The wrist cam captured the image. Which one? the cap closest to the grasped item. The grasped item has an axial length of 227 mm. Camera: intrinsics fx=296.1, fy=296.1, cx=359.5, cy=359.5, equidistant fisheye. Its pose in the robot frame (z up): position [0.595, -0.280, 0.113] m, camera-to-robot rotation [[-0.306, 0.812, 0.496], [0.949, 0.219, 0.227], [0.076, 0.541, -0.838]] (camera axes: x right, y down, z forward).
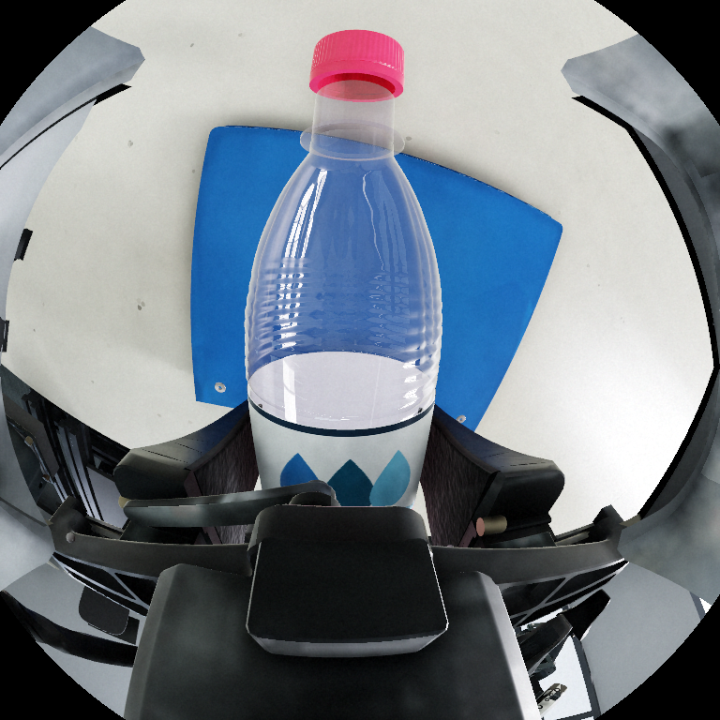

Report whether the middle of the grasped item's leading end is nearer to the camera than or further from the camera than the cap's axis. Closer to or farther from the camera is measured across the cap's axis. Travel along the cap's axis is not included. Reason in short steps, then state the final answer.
Leading end at (355, 100), cap at (356, 87)
Gap along the axis ≈ 7.0 mm
Pushed straight in, it lands at (356, 82)
Its miss has a component of 5.1 px nearer to the camera
Scale that way ≈ 1.06 px/mm
Offset = 5.1 / 1.06 = 4.8 mm
Answer: Nearer
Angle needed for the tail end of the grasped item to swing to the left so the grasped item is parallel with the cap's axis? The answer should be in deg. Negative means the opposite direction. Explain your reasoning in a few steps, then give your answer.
Leading end at (355, 100)
50 mm back along its center line: (346, 243)
If it were straight, that would be at (345, 242)
The difference has a component of 0.7 px to the right
At about 3.15 px/mm, that's 0.7 / 3.15 = 0.2 mm
Its tail end leans asin(0.2 / 50) = 0° that way
Answer: 0
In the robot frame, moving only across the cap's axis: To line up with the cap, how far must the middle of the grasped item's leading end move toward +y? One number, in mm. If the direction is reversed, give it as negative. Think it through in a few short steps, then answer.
Move to the right ≈ 0.1 mm, along [-0.24, 0.97, 0.04]
Move further from the camera ≈ 4.8 mm, along [0.04, 0.05, -1.00]
y: 0.1 × 0.97 + 4.8 × 0.05 = 0.3 mm
Answer: +0.3
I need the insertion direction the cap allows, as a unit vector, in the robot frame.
[-0.97, -0.24, -0.05]
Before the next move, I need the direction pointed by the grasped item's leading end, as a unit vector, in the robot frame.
[-0.94, -0.23, -0.24]
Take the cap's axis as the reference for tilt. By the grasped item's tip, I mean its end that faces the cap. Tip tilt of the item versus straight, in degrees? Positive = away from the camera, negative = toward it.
+11°
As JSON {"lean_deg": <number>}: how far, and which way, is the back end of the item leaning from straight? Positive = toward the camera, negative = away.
{"lean_deg": 11}
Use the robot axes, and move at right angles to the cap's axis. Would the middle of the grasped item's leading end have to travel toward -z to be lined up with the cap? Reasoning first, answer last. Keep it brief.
Move to the right ≈ 0.1 mm, along [-0.24, 0.97, 0.04]
Move further from the camera ≈ 4.8 mm, along [0.04, 0.05, -1.00]
z: 0.1 × 0.04 + 4.8 × -1.0 = -4.8 mm
Answer: Yes
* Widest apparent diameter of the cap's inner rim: 78 px
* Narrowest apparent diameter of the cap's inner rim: 27 px
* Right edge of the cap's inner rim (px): (395, 91)
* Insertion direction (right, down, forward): [0.06, -0.87, -0.49]
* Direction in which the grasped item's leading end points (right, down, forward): [0.05, -0.95, -0.32]
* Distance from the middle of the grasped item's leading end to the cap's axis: 4.8 mm
